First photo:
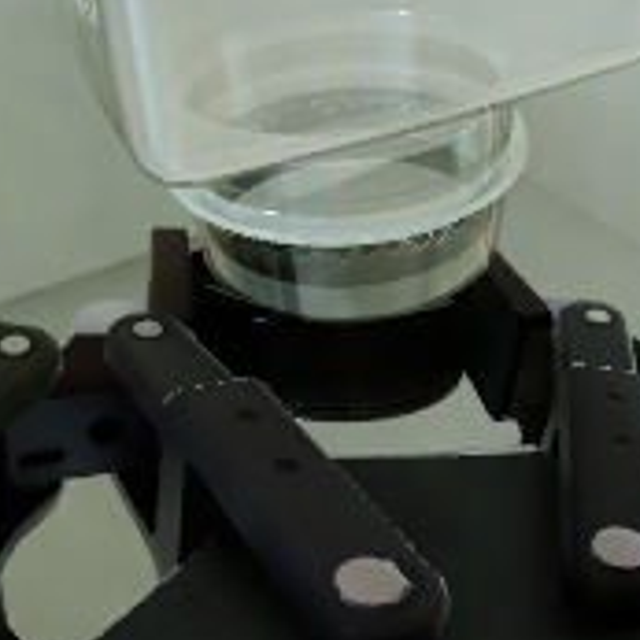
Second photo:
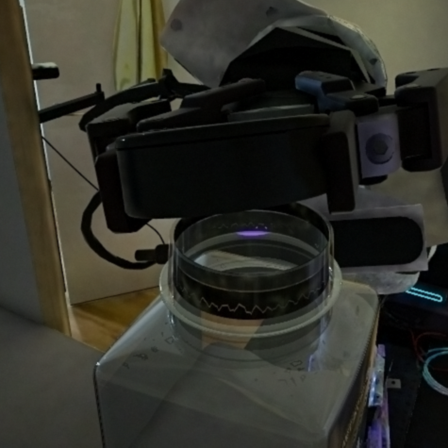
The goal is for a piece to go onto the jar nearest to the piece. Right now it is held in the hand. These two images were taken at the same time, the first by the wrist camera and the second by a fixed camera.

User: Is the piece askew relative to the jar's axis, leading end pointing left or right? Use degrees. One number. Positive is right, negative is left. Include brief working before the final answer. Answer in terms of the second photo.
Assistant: Leading end at (234, 198)
10 mm back along its center line: (229, 160)
If it were straight, that would be at (234, 163)
The difference has a component of 4.9 px left
At about 3.91 px/mm, that's 4.9 / 3.91 = 1.3 mm
Its back end leans asin(1.3 / 10) = 7° that way, so its leading end points right
=> +7
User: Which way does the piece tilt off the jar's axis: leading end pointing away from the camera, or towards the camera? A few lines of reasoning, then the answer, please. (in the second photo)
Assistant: If it were straight, the piece would be seen about 63° from end-on
It's seen about 83° from end-on
Its back end leans 83 - 63 = 20° away from the camera, so its leading end points towards the camera
=> Towards
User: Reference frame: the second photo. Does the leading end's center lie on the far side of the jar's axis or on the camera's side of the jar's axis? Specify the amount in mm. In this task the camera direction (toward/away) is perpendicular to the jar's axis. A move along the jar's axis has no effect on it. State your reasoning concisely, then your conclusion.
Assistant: Leading end at (234, 198), jar at (252, 230)
Gap along the axis ≈ 17.8 mm
Pushed straight on, it lands at (234, 255)
Its miss has a component of 25.0 px towards the camera
Scale that way ≈ 1.82 px/mm
Offset = 25.0 / 1.82 = 13.7 mm
=> Camera's side, 13.7 mm
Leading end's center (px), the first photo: (329, 267)
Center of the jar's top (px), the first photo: (351, 227)
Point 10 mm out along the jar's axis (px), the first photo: (354, 277)
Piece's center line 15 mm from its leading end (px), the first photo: (323, 342)
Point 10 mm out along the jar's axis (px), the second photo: (253, 200)
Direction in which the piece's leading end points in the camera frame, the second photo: [0.11, 0.99, 0.10]
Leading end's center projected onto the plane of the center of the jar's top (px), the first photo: (323, 186)
